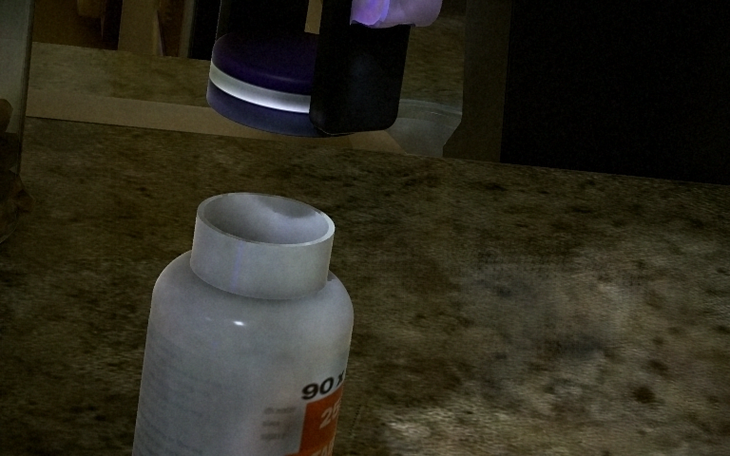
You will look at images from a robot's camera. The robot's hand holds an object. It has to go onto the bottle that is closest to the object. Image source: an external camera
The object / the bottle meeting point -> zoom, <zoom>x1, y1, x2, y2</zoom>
<zoom>110, 0, 410, 300</zoom>
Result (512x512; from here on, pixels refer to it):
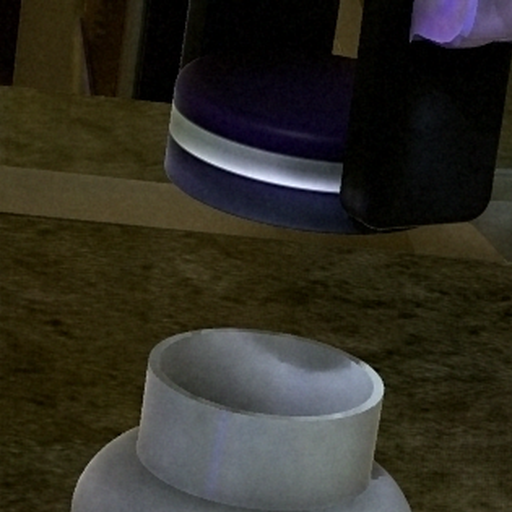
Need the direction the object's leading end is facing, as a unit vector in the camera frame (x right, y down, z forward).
[-0.15, 0.92, 0.37]
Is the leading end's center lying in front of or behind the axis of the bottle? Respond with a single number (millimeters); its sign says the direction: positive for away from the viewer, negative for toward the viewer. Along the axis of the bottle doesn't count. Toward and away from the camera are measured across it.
1.2
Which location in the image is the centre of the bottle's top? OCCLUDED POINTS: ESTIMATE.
(266, 373)
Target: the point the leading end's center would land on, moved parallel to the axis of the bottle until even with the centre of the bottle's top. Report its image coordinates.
(278, 371)
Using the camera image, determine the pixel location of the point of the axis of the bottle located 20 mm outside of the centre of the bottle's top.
(286, 242)
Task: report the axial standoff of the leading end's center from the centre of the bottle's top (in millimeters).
28.4
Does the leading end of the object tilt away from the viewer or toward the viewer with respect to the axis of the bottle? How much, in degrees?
0.2° away
